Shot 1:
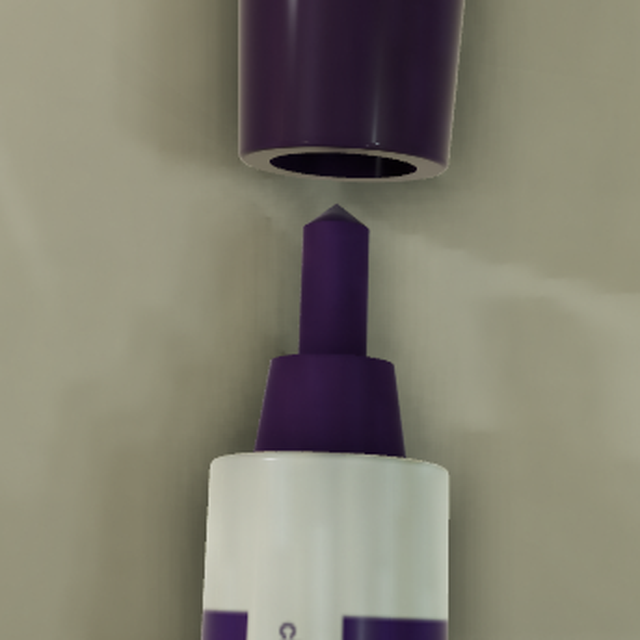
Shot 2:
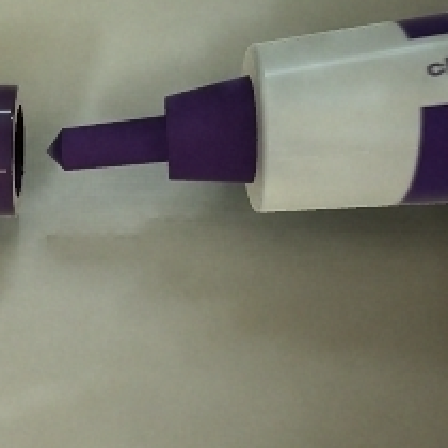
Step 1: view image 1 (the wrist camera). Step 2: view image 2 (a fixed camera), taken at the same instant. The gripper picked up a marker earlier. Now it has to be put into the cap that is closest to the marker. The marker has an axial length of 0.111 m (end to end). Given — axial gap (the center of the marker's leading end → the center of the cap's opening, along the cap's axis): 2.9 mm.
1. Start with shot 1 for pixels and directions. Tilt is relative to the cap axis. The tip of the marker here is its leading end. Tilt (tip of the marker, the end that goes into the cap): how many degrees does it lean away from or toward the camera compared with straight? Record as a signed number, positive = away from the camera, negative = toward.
7°
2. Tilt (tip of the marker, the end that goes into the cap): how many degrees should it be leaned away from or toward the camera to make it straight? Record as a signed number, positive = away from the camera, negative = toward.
-7°
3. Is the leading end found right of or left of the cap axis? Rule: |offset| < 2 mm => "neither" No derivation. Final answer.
neither
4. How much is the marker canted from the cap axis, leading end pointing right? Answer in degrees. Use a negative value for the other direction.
-1
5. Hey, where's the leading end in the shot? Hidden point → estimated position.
[336, 203]
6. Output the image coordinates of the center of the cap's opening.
[343, 165]
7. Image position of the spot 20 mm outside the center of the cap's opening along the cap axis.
[329, 436]
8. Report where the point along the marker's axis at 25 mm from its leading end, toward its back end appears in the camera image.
[326, 552]
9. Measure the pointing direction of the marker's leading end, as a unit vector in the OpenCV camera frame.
[0.04, -0.93, 0.35]
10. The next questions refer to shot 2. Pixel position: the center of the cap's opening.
[19, 151]
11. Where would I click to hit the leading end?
[45, 151]
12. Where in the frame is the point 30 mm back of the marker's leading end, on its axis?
[402, 113]
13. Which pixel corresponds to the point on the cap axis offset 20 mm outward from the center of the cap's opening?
[223, 145]
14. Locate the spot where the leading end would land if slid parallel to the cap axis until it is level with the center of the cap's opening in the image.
[19, 152]
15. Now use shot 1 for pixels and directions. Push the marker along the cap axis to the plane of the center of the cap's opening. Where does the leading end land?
[338, 165]
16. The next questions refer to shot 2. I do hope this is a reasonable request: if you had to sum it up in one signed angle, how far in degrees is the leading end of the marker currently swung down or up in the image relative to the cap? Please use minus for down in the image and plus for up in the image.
-5°
